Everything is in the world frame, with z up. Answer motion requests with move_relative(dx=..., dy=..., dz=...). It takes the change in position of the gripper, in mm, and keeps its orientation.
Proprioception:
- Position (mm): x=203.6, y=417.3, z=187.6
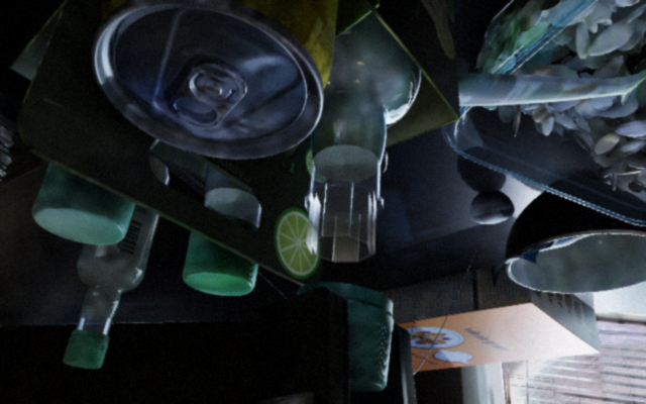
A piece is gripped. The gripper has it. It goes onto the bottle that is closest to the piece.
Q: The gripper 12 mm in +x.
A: move_relative(dx=12.0, dy=0.0, dz=0.0)
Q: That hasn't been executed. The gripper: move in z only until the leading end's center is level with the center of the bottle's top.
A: move_relative(dx=0.0, dy=0.0, dz=-18.5)
